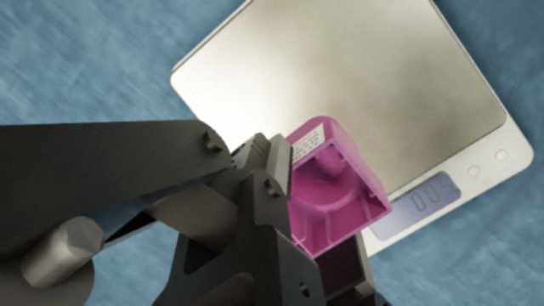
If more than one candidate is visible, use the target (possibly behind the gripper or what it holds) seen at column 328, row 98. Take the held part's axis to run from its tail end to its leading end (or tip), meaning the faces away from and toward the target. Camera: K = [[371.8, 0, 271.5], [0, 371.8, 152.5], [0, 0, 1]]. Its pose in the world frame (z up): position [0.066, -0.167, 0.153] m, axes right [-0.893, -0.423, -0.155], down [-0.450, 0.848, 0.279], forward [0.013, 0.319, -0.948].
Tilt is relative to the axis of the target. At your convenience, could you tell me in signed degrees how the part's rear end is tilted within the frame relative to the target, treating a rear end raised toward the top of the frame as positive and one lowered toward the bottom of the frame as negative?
-7°
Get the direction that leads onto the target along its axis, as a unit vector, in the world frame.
[0.00, 0.00, -1.00]
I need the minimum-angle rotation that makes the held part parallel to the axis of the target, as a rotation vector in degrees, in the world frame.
[5, 7, 0]
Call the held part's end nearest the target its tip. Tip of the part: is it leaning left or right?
Left.
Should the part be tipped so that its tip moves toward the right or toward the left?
Its tip should move toward the right.
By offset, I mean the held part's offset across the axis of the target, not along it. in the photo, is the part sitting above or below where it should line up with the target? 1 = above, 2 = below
2
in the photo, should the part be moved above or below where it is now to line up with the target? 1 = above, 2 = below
1
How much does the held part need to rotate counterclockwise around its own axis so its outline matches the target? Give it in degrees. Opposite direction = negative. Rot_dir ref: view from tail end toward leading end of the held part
-1
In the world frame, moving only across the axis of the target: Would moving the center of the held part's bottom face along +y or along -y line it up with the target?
-y
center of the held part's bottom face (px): (289, 174)
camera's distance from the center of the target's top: 15.3 cm
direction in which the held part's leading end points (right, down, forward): [0.08, -0.40, 0.91]
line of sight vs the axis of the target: 8°
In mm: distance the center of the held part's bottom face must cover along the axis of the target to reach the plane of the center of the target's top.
Hard to tell from nearly end-on: about 0 to 15 mm. A look from the side would settle it.
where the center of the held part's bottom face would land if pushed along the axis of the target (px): (290, 170)
